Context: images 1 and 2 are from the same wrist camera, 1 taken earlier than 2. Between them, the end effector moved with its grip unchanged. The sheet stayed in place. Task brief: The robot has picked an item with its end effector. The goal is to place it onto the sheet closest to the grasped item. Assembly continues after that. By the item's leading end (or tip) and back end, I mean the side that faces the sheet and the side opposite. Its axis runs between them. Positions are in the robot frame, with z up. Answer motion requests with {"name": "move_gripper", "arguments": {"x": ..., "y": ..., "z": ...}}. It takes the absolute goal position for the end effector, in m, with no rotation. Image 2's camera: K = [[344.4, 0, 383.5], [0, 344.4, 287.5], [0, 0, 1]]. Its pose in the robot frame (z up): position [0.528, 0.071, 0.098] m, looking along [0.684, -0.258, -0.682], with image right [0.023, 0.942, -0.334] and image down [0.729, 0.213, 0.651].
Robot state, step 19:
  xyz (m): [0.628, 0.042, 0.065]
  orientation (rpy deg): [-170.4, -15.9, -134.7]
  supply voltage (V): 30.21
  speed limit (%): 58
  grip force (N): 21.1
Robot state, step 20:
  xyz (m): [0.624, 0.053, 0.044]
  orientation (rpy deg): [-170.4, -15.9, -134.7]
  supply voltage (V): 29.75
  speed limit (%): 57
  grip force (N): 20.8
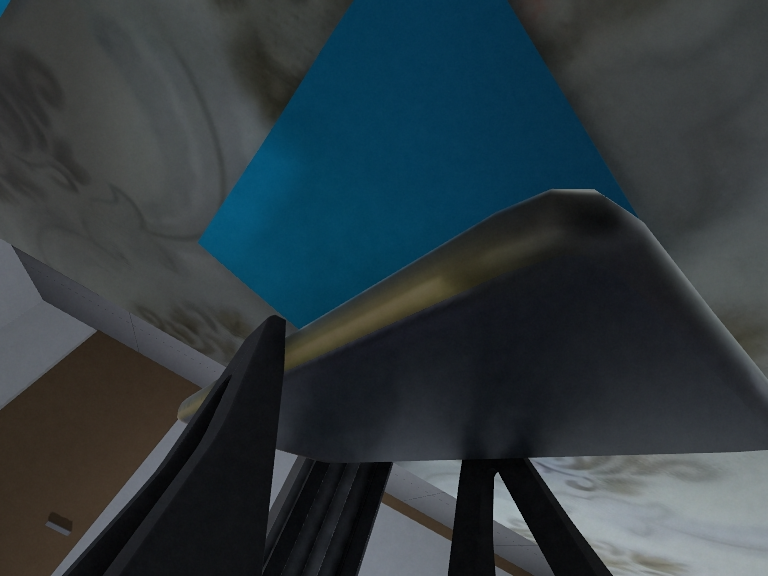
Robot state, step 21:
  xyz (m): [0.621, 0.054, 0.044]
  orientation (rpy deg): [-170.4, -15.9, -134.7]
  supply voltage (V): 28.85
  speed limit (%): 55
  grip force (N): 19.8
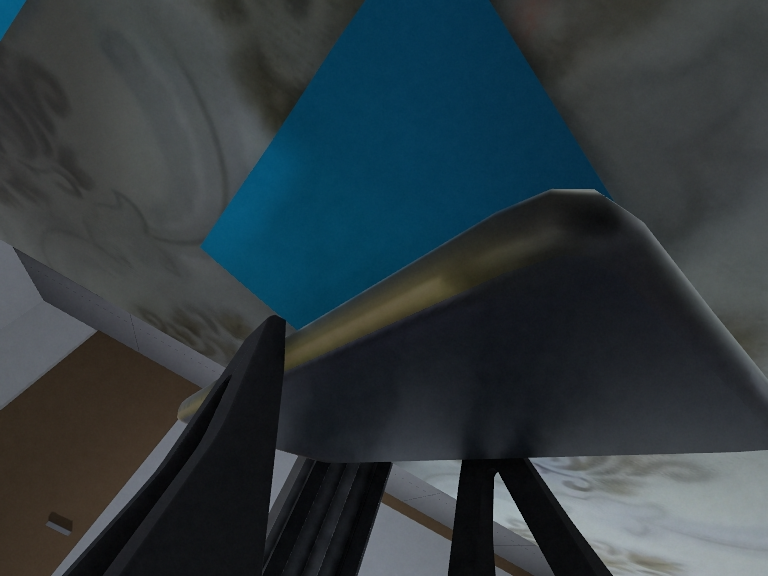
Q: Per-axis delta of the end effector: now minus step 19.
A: [-0.007, 0.012, -0.021]
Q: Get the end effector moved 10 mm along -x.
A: {"name": "move_gripper", "arguments": {"x": 0.611, "y": 0.054, "z": 0.044}}
